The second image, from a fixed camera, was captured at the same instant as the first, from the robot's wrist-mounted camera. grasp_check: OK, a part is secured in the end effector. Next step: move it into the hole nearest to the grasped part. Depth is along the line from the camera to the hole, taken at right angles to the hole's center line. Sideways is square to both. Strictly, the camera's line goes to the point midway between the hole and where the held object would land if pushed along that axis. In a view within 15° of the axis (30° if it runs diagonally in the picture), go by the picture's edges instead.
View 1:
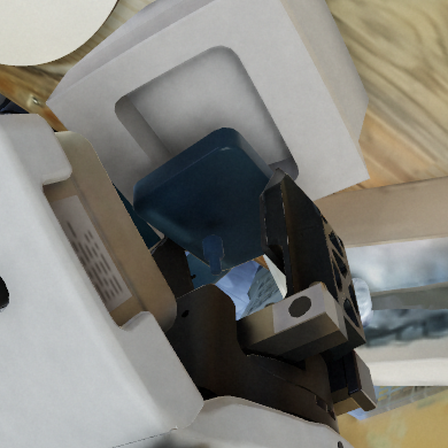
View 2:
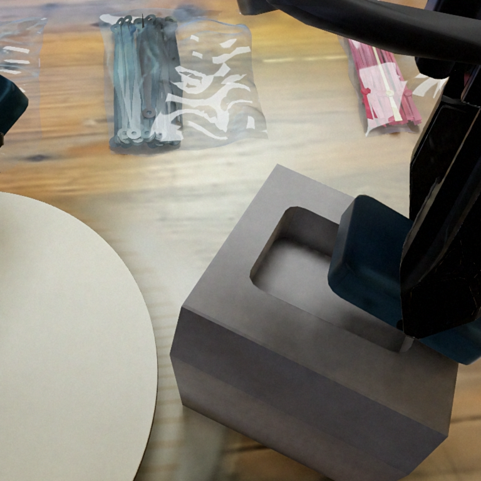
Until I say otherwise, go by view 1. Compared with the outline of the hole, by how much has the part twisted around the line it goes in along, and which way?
Anticlockwise, 6°.
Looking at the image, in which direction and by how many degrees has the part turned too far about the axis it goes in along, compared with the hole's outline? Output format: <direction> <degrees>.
counterclockwise 6
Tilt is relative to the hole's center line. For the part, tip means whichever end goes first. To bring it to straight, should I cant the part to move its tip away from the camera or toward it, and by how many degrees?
Tip away from the camera, 7°
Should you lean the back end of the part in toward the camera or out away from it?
toward
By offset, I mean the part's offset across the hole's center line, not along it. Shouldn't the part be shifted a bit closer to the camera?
Yes
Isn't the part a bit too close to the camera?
No
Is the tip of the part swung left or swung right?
It's swung left.
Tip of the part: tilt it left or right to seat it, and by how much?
Right by 10°
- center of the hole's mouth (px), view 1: (211, 140)
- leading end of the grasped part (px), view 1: (224, 199)
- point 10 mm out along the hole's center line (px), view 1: (209, 155)
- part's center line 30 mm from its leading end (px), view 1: (234, 262)
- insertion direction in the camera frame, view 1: [0.05, -0.66, 0.75]
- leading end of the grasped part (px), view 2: (407, 286)
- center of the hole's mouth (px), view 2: (348, 274)
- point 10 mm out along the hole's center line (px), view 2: (357, 256)
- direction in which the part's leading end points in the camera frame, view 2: [-0.41, 0.64, 0.65]
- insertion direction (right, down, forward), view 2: [-0.22, 0.69, 0.69]
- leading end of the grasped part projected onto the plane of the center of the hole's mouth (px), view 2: (394, 306)
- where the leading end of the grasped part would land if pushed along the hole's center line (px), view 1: (225, 181)
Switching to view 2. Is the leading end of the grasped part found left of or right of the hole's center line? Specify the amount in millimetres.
right, 20.1 mm
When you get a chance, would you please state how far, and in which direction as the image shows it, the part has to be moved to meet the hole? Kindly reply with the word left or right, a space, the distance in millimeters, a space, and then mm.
left 20.1 mm
